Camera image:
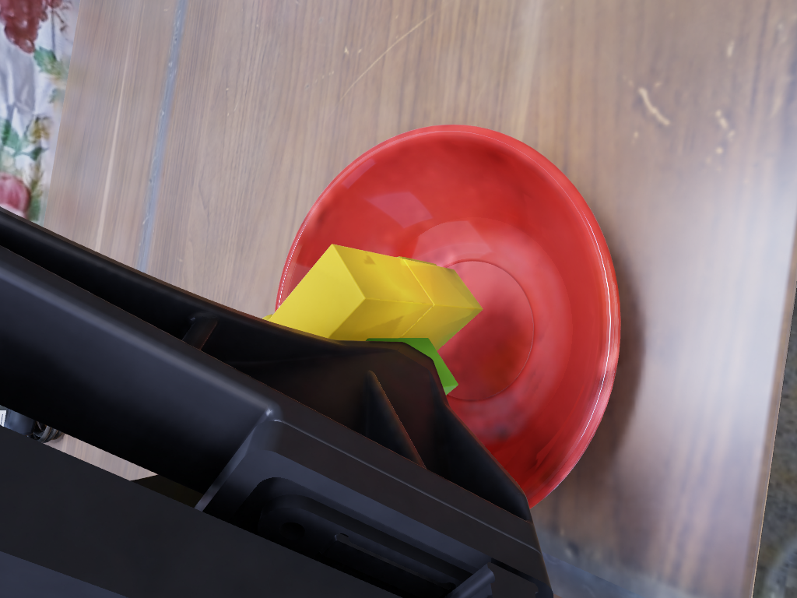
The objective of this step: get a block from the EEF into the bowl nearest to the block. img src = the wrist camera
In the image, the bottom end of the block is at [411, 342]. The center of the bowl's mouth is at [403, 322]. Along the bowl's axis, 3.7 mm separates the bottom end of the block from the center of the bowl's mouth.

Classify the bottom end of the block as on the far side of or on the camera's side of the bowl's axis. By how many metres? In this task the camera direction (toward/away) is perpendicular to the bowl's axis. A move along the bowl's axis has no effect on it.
0.0075 m to the camera's side

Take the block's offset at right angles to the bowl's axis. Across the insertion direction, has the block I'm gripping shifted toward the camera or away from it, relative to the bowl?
It has shifted toward the camera.

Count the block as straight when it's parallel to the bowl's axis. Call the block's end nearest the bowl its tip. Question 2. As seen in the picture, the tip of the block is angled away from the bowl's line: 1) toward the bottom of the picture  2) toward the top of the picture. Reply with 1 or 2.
2

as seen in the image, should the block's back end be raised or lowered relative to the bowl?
it should be raised.

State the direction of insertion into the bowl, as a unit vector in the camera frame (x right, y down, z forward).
[0.59, 0.10, 0.80]

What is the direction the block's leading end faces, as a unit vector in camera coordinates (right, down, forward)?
[0.60, 0.06, 0.80]

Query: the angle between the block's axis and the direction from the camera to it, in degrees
35

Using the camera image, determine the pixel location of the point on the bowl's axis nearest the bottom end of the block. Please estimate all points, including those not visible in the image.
[397, 321]

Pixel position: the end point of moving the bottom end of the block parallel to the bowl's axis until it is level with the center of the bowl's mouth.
[416, 343]
